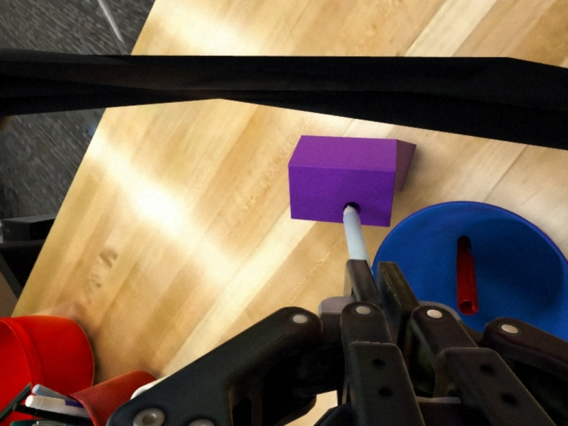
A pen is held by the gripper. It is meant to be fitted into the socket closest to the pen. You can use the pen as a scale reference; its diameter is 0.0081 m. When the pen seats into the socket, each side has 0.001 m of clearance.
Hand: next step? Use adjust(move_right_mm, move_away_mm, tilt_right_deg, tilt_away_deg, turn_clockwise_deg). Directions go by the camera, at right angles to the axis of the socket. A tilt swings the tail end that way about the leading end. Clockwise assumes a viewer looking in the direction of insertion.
adjust(2.3, 6.6, -10, 7, 0)
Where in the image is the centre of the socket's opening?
(352, 209)
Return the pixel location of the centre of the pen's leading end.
(348, 205)
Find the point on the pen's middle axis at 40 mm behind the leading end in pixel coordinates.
(357, 247)
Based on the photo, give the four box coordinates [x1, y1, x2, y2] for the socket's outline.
[343, 201, 361, 217]
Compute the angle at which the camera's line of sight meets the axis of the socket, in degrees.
33.7°
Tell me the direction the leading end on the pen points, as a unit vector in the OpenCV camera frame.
[0.03, -0.48, 0.88]
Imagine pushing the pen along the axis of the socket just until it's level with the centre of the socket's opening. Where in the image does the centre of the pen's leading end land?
(349, 198)
